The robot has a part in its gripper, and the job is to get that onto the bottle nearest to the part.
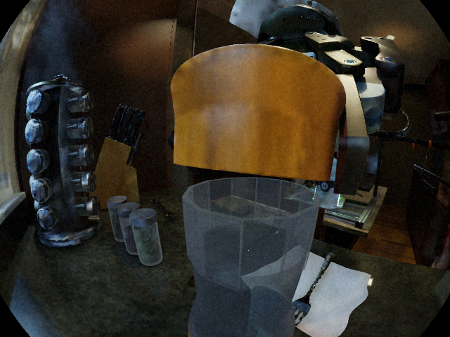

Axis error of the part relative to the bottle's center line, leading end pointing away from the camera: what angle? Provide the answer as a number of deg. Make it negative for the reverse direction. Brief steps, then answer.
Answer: If it were straight, the part would be seen about 79° from end-on
It's seen about 88° from end-on
Its rear end leans 88 - 79 = 9° further from the camera, so its leading end points nearer to the camera
Answer: -9

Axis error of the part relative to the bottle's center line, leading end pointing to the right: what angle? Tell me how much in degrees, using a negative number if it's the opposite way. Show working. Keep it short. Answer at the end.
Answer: Leading end at (251, 172)
20 mm back along its center line: (257, 107)
If it were straight, that would be at (251, 104)
The difference has a component of 5.5 px to the right
At about 3.35 px/mm, that's 5.5 / 3.35 = 1.6 mm
Its rear end leans asin(1.6 / 20) = 5° that way, so its leading end points to the left
Answer: -5

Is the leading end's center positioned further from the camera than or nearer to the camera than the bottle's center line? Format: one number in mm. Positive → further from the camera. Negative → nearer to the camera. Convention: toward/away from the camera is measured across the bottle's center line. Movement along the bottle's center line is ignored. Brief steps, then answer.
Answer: Leading end at (251, 172), bottle at (251, 191)
Gap along the axis ≈ 5.6 mm
Pushed straight on, it lands at (250, 191)
Its miss has a component of 0.1 px further from the camera
Scale that way ≈ 0.94 px/mm
Offset = 0.1 / 0.94 = 0.1 mm
Answer: 0.1

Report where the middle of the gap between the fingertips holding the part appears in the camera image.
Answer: (248, 173)

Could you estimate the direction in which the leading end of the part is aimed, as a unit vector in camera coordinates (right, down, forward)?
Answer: [-0.10, 0.99, 0.02]

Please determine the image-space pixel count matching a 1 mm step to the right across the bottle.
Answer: 3.3

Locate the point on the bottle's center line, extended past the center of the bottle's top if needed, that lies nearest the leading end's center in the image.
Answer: (252, 172)
